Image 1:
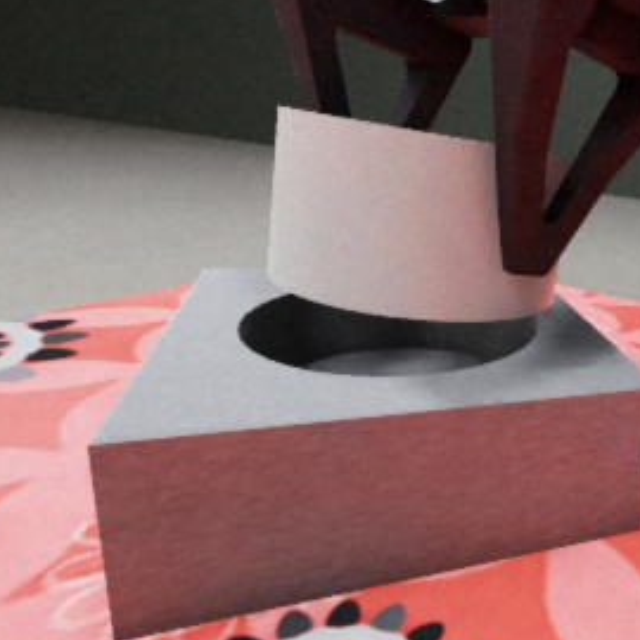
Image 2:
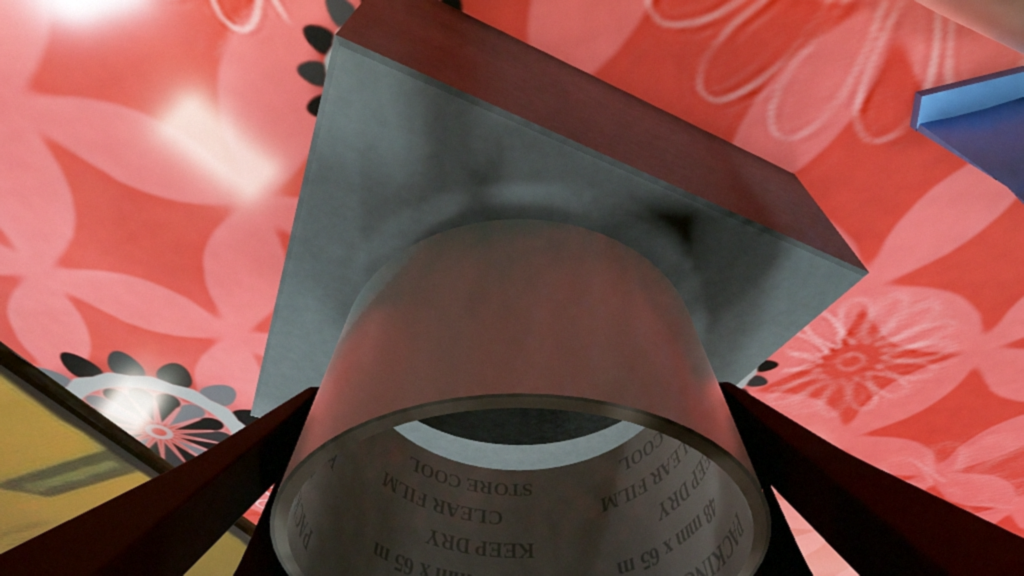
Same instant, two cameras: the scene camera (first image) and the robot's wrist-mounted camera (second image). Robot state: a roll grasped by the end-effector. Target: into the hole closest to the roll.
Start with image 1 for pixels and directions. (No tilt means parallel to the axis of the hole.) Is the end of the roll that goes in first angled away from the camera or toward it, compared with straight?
toward
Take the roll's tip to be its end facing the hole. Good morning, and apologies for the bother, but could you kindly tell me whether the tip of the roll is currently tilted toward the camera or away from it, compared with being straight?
Toward
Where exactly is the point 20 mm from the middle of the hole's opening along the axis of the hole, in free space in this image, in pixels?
(400, 255)
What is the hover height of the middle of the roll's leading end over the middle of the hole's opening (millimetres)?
10.9
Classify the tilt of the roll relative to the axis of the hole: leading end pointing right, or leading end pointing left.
left
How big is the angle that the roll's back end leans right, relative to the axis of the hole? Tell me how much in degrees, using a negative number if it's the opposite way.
+5
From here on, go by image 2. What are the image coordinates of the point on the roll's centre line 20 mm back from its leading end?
(518, 440)
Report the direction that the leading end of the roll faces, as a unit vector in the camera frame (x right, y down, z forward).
[0.01, -0.59, 0.81]
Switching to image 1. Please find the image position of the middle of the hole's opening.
(399, 318)
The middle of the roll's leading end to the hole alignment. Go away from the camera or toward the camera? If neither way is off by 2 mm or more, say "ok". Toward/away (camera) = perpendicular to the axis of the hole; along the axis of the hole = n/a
toward
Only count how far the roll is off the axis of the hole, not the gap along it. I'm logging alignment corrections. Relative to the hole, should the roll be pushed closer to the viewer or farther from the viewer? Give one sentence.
It should be pushed closer to the viewer.
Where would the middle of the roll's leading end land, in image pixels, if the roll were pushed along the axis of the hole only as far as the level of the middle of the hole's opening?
(419, 314)
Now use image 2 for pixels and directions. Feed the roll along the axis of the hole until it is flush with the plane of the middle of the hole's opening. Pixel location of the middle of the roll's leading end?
(518, 338)
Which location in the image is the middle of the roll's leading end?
(518, 371)
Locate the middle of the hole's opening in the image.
(518, 356)
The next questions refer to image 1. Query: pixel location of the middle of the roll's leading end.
(420, 281)
